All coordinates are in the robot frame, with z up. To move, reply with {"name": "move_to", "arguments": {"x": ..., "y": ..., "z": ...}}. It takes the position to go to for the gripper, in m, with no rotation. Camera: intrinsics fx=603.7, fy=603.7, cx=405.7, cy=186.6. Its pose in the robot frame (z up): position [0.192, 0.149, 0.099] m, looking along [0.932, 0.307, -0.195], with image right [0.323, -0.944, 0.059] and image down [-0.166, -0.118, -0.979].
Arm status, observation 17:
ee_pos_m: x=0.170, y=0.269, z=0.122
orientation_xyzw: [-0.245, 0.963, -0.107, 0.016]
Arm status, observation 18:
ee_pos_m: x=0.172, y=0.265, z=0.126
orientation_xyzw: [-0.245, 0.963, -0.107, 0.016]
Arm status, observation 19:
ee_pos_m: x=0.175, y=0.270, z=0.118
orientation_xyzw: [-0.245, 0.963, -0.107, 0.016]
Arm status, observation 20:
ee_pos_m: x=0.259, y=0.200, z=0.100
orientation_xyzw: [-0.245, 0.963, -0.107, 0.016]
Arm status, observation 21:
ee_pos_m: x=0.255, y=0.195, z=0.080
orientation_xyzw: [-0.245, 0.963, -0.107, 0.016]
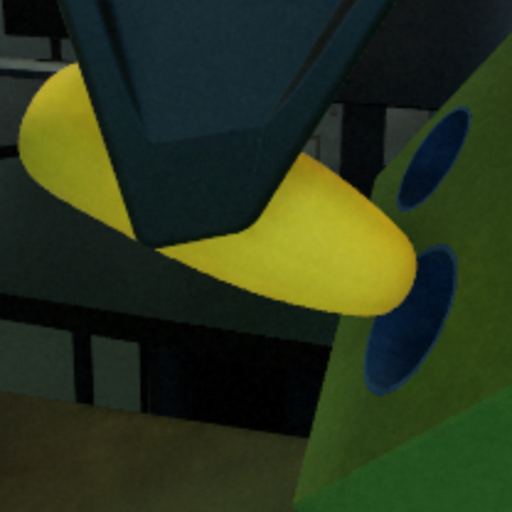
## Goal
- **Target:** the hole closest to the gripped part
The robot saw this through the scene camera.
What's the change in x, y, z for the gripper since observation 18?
x=0.083, y=-0.070, z=-0.046

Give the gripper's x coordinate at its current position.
0.255 m

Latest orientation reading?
[-0.245, 0.963, -0.107, 0.016]

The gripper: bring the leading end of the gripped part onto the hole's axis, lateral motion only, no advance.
{"name": "move_to", "arguments": {"x": 0.253, "y": 0.195, "z": 0.077}}
